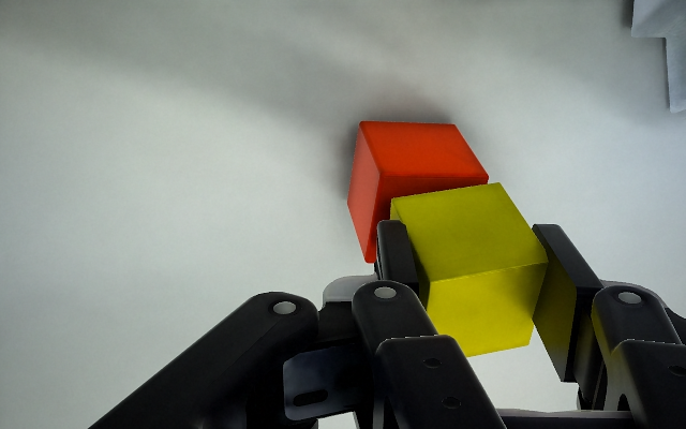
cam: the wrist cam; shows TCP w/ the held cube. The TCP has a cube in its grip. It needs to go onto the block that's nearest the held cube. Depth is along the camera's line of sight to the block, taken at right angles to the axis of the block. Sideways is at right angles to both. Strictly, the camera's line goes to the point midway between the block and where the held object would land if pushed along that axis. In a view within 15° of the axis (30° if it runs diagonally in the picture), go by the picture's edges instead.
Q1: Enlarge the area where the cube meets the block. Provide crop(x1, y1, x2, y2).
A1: crop(310, 110, 570, 370)
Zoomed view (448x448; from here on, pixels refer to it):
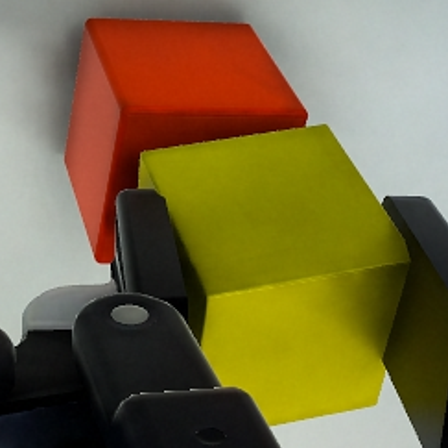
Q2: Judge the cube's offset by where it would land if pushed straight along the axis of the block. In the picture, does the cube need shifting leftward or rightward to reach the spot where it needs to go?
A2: It needs shifting leftward.
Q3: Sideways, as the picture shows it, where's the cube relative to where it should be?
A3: Too far right
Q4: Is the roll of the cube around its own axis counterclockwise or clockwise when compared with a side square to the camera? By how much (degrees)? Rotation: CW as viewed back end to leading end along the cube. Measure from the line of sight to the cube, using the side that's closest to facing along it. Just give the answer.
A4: clockwise, 25 degrees
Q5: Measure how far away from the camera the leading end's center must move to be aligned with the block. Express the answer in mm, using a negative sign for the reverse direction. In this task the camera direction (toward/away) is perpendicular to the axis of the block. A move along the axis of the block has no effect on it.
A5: -3
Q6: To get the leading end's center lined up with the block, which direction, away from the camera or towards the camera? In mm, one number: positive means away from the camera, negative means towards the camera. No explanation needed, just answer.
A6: -3
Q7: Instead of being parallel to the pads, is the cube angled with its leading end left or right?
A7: left
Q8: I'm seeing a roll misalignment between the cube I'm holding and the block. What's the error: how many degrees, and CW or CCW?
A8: 8° CCW
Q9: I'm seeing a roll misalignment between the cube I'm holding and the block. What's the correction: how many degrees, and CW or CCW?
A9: 8° CW
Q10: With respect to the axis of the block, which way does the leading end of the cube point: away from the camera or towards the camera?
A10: towards
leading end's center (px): (224,212)
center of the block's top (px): (201,192)
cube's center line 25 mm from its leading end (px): (285,330)
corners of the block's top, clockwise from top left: (123,110), (313,112), (269,265), (94,268)
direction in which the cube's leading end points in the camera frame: [-0.23, -0.63, 0.74]
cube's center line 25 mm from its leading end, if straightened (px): (278,319)
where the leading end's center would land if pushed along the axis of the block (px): (219,201)
